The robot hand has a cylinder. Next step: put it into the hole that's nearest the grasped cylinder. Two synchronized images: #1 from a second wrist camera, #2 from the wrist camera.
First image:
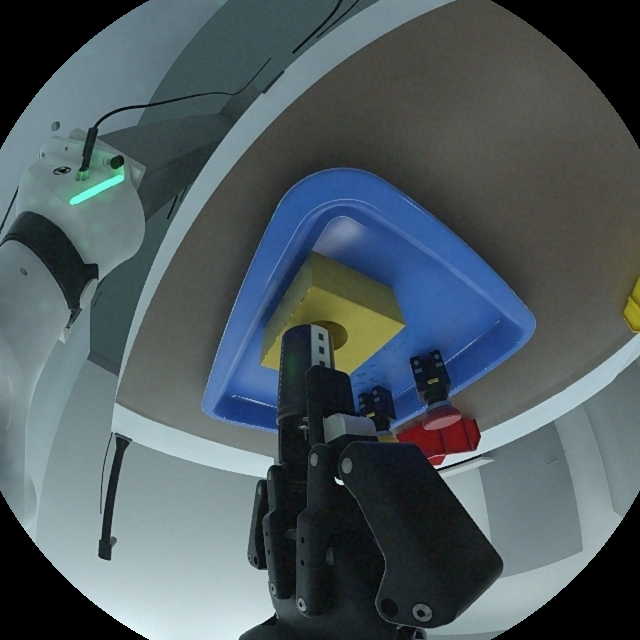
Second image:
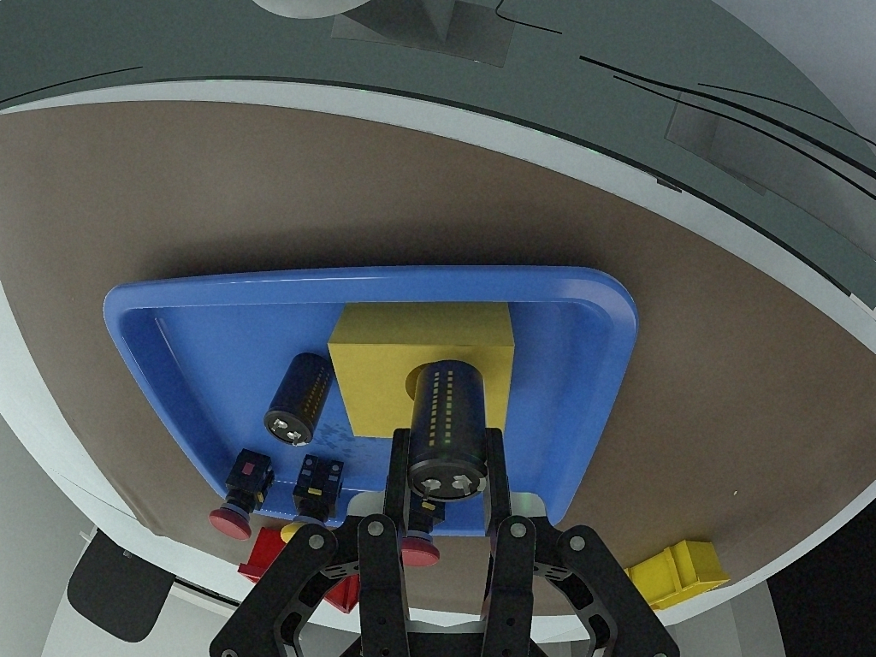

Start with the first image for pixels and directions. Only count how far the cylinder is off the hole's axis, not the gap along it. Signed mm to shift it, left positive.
-10 mm
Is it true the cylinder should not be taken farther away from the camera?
No
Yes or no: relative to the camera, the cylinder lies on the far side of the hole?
No
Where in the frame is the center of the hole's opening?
(322, 337)
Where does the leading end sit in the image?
(307, 340)
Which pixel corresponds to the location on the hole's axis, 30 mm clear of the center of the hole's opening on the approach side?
(324, 377)
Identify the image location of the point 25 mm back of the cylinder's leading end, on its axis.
(307, 376)
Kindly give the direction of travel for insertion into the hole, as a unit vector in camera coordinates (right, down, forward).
[-0.03, -0.73, 0.69]
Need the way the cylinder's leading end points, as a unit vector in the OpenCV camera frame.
[-0.03, -0.72, 0.69]
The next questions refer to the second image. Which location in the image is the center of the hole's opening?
(438, 387)
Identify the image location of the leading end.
(450, 383)
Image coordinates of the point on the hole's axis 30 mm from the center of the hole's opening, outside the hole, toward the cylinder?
(434, 434)
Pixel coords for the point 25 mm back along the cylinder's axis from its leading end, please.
(448, 426)
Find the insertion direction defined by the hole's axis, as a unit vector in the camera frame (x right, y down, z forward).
[0.06, -0.58, 0.81]
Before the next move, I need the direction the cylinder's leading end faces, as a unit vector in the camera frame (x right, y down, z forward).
[0.05, -0.59, 0.81]
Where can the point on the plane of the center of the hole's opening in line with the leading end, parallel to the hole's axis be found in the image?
(451, 365)
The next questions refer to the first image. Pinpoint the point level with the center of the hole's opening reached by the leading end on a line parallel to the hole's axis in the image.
(307, 325)
